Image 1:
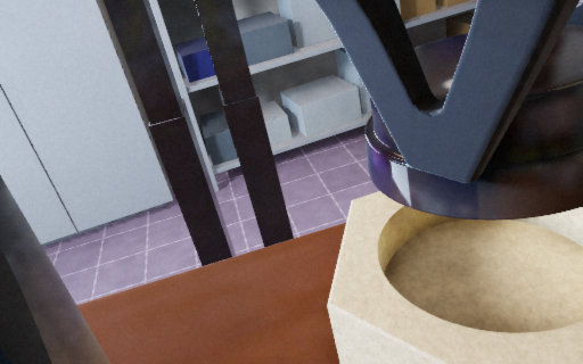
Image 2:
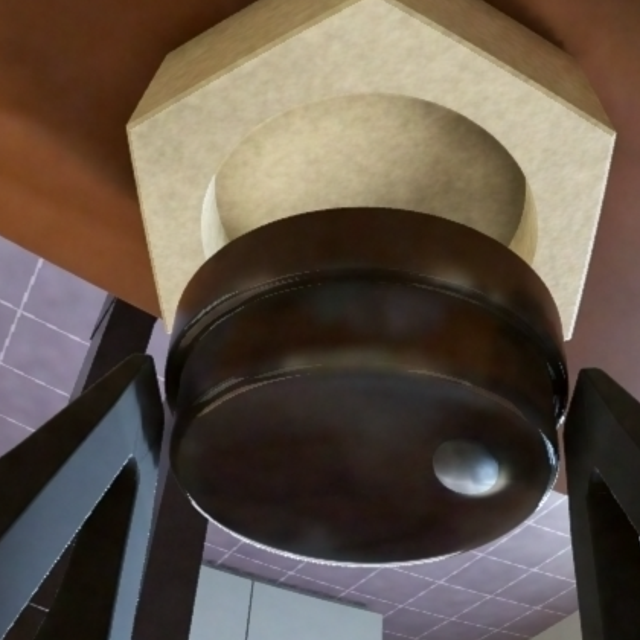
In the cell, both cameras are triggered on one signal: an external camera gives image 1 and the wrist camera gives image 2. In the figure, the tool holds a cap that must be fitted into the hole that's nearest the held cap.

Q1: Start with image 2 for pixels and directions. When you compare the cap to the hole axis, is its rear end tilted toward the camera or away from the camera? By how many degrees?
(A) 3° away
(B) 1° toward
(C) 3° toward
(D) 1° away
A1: A
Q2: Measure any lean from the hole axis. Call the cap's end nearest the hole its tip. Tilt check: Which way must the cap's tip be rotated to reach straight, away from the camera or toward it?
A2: The tip must be rotated 3° away from the camera.
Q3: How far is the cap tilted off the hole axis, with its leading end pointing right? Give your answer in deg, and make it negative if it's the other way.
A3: +1
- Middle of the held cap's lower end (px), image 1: (492, 149)
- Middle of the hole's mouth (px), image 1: (491, 243)
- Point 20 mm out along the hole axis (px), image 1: (492, 183)
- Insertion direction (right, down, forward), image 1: [0.20, 0.85, 0.49]
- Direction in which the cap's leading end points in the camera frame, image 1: [0.23, 0.86, 0.45]
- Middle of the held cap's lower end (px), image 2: (367, 360)
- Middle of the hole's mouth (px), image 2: (369, 245)
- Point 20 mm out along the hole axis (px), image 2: (368, 317)
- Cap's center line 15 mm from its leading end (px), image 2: (364, 438)
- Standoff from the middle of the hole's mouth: 29.9 mm
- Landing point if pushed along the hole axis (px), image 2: (369, 246)
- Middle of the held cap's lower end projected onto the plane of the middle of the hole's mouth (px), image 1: (491, 243)
